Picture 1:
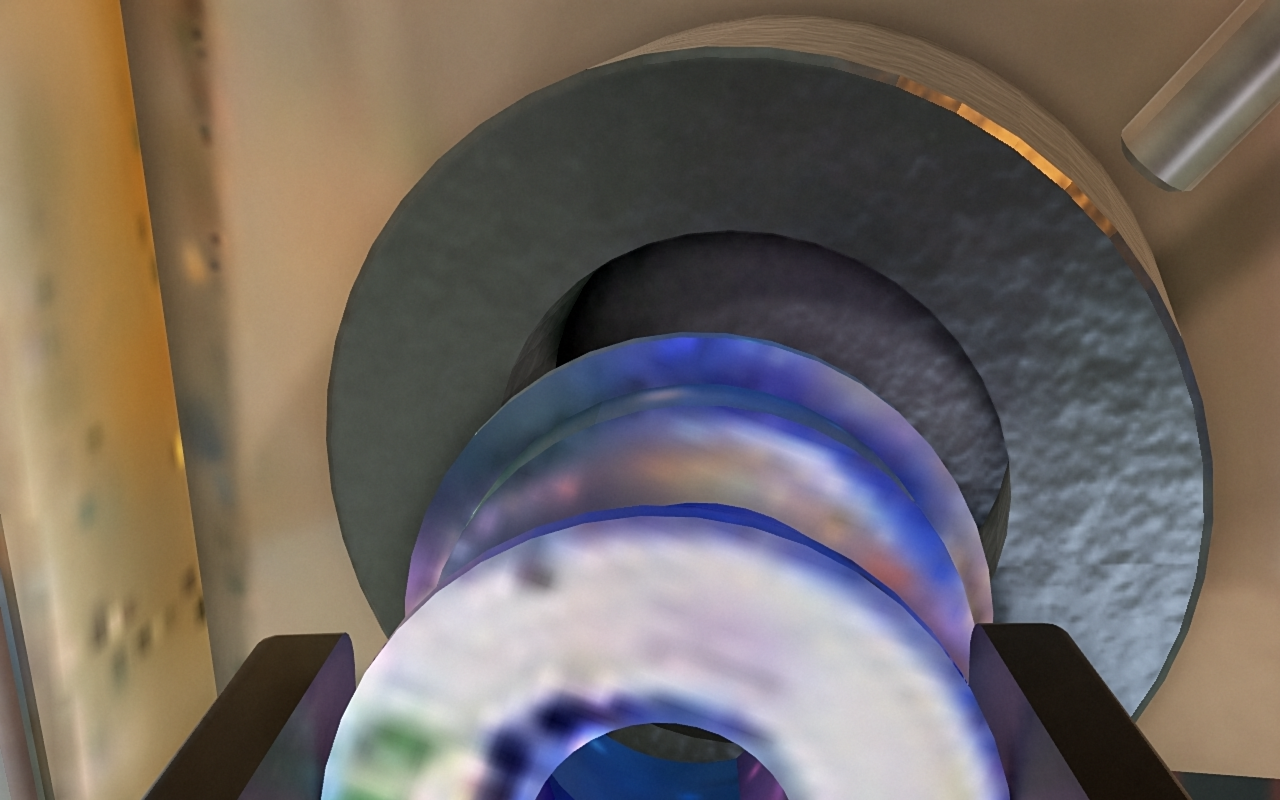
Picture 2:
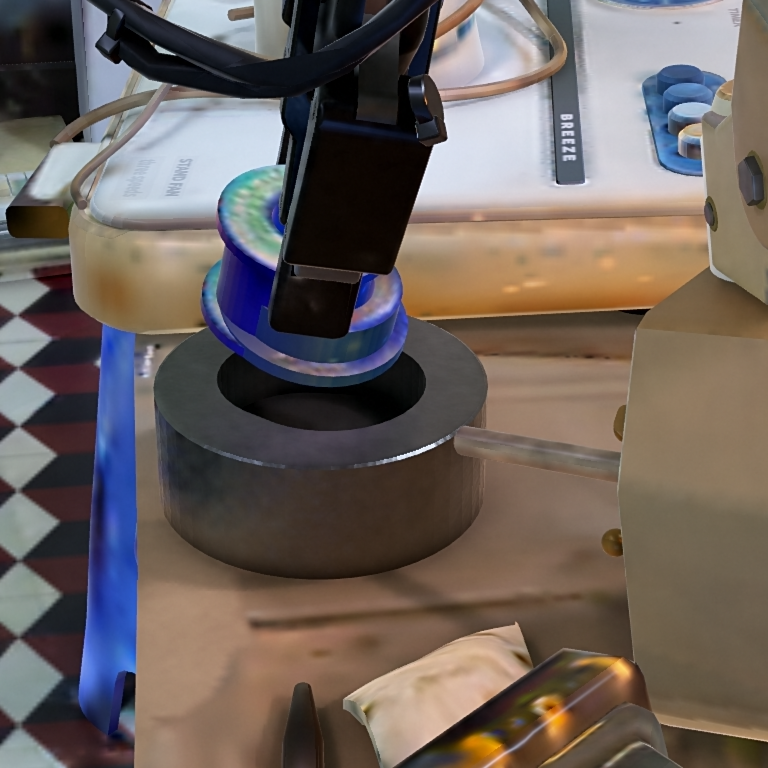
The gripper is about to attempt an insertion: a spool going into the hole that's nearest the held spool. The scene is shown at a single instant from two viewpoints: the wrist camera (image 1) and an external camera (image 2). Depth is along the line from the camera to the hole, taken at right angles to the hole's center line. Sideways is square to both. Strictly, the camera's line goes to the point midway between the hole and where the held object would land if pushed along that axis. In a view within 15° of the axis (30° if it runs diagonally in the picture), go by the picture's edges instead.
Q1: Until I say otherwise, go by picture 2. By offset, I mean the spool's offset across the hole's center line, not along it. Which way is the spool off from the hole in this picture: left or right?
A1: left

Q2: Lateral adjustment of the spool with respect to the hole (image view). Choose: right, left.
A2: Right

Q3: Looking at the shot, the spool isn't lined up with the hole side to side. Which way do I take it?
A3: Right

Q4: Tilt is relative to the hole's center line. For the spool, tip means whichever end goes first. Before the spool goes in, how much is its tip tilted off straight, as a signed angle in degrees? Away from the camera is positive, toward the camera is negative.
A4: +13°

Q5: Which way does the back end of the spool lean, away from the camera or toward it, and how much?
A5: Toward the camera, 13 degrees.

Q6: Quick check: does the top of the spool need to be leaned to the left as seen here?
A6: Yes.

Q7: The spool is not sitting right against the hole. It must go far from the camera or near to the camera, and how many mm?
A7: Near to the camera, by 0.7 mm.
